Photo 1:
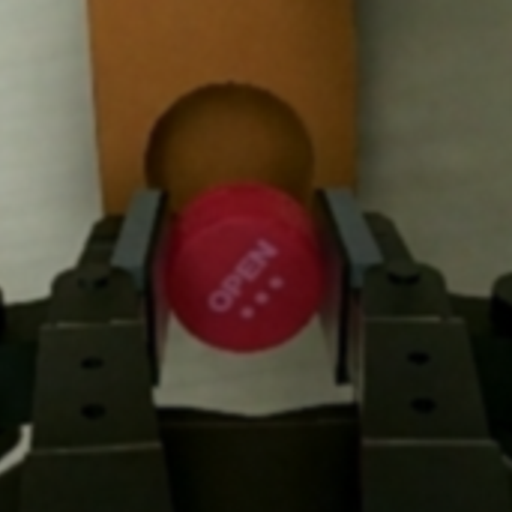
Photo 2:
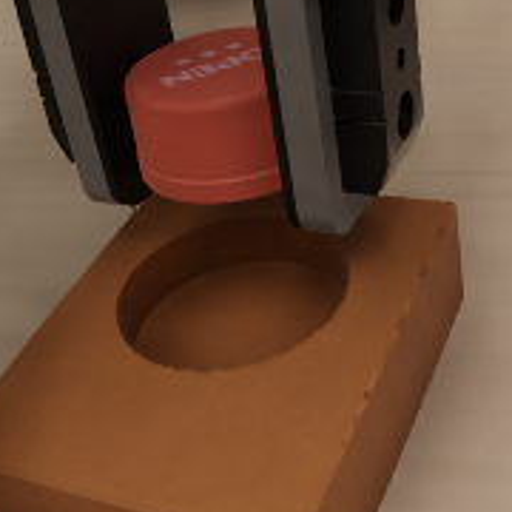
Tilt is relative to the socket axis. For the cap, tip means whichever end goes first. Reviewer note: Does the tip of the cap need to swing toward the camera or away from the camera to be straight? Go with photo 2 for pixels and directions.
The tip needs to swing 3° away from the camera.
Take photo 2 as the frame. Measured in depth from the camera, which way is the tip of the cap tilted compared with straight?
Toward the camera
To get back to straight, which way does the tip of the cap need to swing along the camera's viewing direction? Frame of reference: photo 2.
Away from the camera
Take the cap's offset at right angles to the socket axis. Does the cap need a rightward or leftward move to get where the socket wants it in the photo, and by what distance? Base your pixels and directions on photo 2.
Leftward, 6 mm
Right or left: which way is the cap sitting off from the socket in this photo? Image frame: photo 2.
right
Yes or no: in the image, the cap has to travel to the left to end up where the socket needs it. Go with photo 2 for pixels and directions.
Yes
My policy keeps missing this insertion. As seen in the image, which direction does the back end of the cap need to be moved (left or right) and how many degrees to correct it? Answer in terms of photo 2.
Left, 3 degrees
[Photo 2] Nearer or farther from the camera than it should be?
farther
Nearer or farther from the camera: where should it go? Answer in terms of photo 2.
nearer
